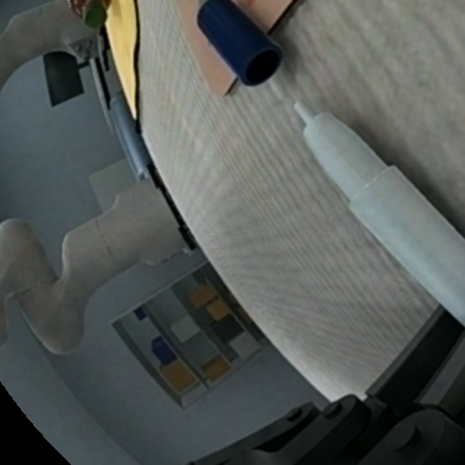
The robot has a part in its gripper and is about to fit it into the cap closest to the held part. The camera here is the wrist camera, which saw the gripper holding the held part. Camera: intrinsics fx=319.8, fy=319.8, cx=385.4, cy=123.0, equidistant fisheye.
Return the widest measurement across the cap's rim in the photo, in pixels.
41 px
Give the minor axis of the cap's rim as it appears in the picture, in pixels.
23 px
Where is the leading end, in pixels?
(298, 103)
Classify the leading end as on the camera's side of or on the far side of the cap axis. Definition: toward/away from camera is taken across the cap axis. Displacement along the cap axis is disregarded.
Camera's side
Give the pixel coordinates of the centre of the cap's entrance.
(262, 66)
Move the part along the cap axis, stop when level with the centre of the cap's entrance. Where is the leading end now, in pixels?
(255, 57)
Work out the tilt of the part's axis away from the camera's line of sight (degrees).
65°
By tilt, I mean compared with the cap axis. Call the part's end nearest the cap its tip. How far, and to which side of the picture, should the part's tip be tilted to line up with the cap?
3° to the left
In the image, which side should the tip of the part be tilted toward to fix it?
Left
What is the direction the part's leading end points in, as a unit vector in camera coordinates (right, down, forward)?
[-0.67, -0.71, 0.21]
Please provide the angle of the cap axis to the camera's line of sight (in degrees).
54°
